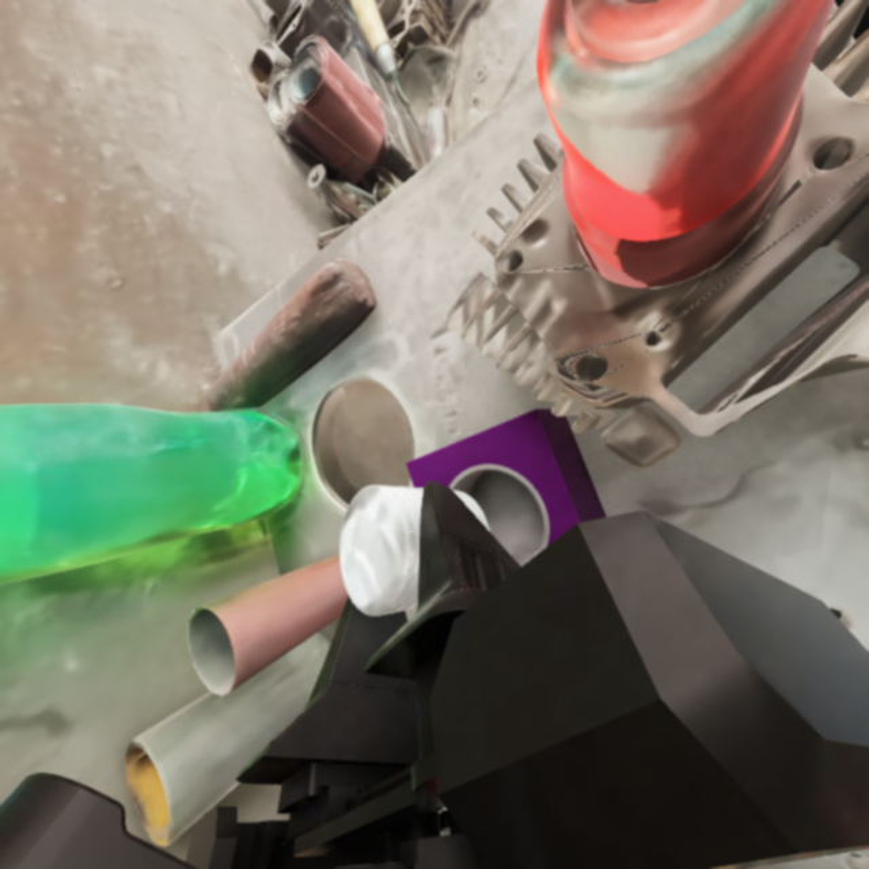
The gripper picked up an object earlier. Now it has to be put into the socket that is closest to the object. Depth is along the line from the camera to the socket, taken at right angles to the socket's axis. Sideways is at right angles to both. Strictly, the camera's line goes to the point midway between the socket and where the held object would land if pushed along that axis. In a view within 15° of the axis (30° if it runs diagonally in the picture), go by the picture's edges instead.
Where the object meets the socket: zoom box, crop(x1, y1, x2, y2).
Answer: crop(370, 390, 660, 680)
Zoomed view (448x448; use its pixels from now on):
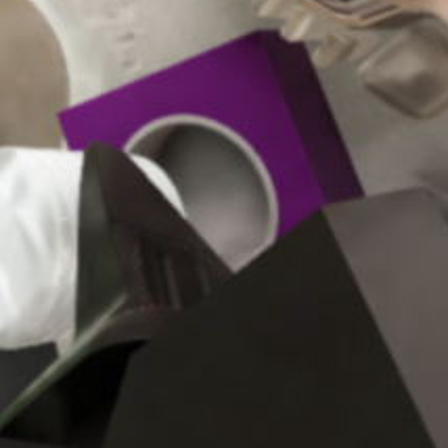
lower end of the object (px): [128, 236]
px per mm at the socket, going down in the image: 3.6
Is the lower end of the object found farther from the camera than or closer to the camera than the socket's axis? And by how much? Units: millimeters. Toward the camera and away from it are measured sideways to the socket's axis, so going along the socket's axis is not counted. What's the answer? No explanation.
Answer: farther, 14.4 mm
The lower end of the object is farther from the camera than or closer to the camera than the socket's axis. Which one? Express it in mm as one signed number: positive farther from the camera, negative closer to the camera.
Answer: 14.4
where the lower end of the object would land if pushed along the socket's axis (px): [150, 222]
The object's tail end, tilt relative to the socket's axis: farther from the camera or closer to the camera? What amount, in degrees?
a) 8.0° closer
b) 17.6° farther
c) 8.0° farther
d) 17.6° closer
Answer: c
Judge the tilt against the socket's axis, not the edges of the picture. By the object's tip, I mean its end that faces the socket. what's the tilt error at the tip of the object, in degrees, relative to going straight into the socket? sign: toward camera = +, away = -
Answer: +8.0°
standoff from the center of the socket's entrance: 13.6 mm
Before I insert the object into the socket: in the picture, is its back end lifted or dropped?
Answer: Lifted
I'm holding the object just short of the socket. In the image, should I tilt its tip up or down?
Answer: Up
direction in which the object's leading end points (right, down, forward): [0.74, 0.14, 0.66]
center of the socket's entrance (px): [188, 202]
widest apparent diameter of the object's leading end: 168 px
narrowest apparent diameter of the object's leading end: 114 px
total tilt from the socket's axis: 20.4°
